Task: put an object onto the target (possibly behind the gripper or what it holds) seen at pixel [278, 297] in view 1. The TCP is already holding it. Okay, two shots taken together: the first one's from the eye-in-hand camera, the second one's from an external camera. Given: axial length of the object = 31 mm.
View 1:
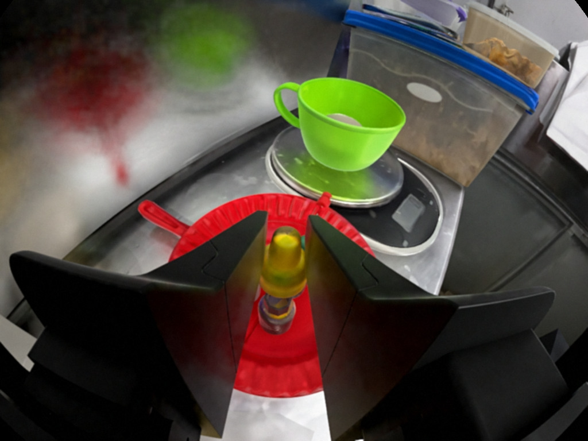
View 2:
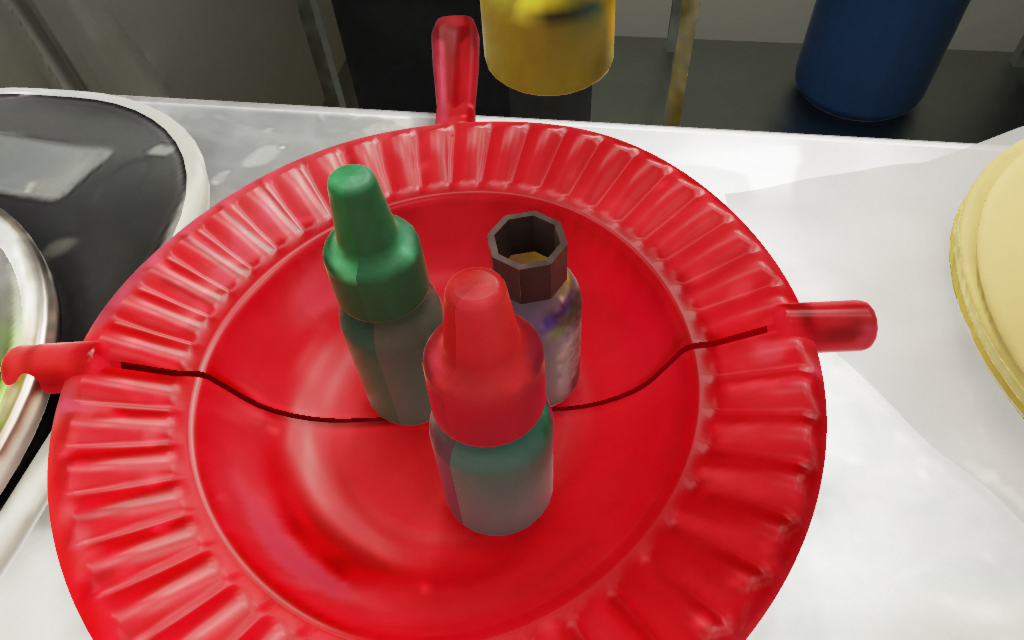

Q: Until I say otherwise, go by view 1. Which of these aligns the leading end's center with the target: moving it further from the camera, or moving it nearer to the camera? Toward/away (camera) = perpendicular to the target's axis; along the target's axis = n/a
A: Further

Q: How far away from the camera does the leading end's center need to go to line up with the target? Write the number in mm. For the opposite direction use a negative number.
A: 5.4
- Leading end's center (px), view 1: (281, 277)
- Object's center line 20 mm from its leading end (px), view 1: (285, 253)
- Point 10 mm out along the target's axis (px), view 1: (279, 290)
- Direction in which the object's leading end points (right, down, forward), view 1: [-0.10, 0.63, 0.77]
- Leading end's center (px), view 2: (548, 59)
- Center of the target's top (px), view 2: (526, 239)
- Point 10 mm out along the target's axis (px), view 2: (525, 203)
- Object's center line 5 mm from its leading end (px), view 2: (548, 30)
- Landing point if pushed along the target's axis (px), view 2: (550, 229)
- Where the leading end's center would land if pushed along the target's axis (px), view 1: (277, 305)

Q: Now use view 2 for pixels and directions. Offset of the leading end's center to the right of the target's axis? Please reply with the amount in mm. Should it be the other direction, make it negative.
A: 4.8
